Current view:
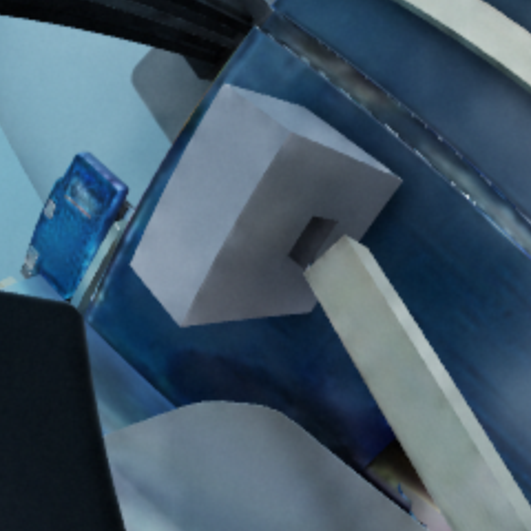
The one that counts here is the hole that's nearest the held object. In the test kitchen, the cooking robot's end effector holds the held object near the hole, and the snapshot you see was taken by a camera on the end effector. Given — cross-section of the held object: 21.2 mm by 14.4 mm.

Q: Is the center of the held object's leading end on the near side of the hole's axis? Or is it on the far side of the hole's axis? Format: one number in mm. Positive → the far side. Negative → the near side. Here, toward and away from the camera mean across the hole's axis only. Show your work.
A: Leading end at (335, 259), hole at (308, 244)
Gap along the axis ≈ 15.2 mm
Pushed straight in, it lands at (308, 236)
Its miss has a component of 5.8 px to the near side
Scale that way ≈ 1.25 px/mm
Offset = 5.8 / 1.25 = 4.6 mm
So: -4.6
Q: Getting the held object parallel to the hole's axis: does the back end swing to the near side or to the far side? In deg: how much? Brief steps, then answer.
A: If it were straight, the held object would be seen about 64° from end-on
It's seen about 51° from end-on
Its back end leans 64 - 51 = 13° to the near side, so its leading end points to the far side
So: 13° to the far side
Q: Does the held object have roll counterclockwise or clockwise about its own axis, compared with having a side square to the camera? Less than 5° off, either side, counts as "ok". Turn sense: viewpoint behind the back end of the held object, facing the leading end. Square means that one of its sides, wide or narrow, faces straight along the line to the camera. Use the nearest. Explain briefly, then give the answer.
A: Across its leading end, its midline runs from (315, 278) to (355, 240)
Square to the camera, that would run from (310, 274) to (360, 244)
So it's rolled about 21° counterclockwise
So: counterclockwise
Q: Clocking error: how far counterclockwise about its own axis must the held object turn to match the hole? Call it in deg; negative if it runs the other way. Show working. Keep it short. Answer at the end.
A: Across its leading end, its midline runs from (315, 278) to (355, 240)
Matched to the hole, that would run from (317, 279) to (353, 239)
So it's rolled about 7° clockwise
So: +7
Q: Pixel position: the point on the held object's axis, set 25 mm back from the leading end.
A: (364, 308)
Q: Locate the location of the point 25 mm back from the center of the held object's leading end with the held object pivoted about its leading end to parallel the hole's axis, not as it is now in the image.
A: (382, 302)
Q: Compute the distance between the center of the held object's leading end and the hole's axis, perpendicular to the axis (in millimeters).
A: 5.3
